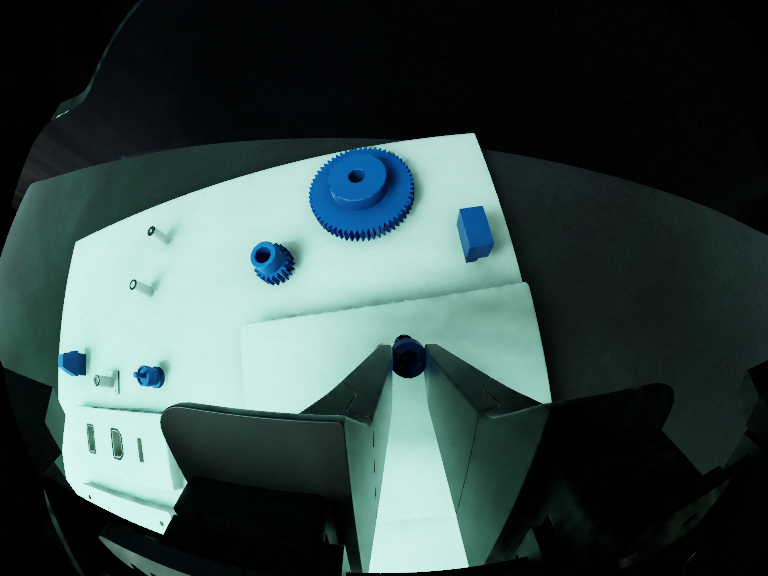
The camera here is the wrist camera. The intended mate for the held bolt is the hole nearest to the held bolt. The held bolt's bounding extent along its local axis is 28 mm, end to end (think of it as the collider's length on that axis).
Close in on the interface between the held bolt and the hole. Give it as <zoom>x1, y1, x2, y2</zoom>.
<zoom>340, 280, 440, 380</zoom>
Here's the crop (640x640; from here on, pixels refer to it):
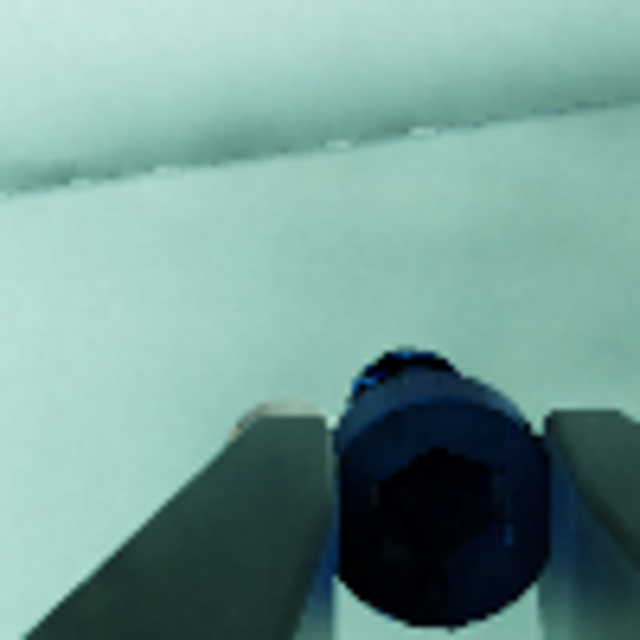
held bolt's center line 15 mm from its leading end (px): [424, 459]
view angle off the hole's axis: 8°
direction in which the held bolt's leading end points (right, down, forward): [0.00, -0.03, 1.00]
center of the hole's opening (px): [286, 460]
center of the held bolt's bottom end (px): [408, 407]
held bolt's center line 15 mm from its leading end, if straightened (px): [395, 376]
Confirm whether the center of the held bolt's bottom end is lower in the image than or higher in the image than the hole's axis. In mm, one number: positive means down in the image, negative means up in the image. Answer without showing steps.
-1.9
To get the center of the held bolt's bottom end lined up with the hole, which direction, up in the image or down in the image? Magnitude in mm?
1.9 mm down
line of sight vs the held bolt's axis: 12°
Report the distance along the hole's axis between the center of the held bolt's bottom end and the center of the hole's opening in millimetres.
Unclear from nearly end-on: probably 9 to 25 mm. A side view would settle it.
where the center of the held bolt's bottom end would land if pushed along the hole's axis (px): [418, 432]
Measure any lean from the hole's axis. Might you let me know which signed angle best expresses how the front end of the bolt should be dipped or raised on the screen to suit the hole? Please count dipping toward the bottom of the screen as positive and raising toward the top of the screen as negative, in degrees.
+19°
